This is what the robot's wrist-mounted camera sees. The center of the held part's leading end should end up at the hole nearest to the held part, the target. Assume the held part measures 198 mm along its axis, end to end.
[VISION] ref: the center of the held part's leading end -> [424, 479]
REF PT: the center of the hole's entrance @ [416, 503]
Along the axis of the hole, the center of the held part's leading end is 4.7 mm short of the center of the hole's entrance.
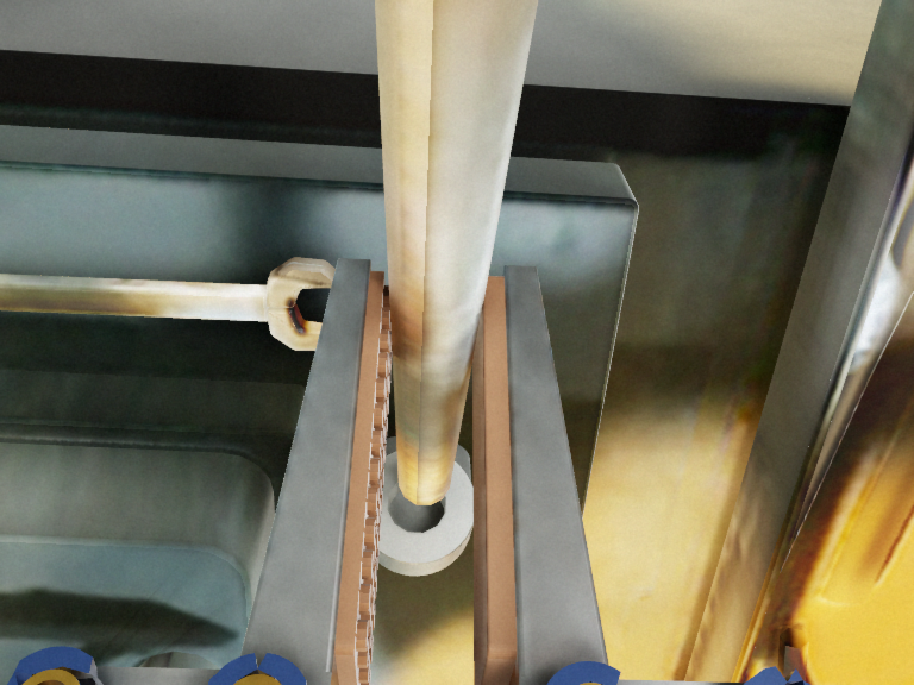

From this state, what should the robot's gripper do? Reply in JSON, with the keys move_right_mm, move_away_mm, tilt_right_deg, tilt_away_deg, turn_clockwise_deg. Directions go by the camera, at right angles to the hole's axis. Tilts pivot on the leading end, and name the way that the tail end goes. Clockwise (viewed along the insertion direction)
{"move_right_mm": -1.4, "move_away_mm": -4.8, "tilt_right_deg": 0, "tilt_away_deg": 4, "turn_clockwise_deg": 0}
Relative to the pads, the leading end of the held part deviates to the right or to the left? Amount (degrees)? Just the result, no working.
0°
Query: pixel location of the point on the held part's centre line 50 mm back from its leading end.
[428, 419]
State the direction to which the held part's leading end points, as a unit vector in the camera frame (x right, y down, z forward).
[-0.05, 0.38, 0.93]
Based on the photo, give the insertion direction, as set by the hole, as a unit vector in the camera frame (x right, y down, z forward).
[-0.06, 0.43, 0.90]
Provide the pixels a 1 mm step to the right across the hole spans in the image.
4.0
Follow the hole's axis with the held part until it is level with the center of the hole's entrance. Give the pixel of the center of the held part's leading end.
[424, 485]
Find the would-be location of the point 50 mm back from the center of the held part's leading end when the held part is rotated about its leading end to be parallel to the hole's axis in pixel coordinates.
[431, 404]
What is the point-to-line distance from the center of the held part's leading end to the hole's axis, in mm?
5.0 mm
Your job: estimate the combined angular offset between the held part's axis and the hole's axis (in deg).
4°
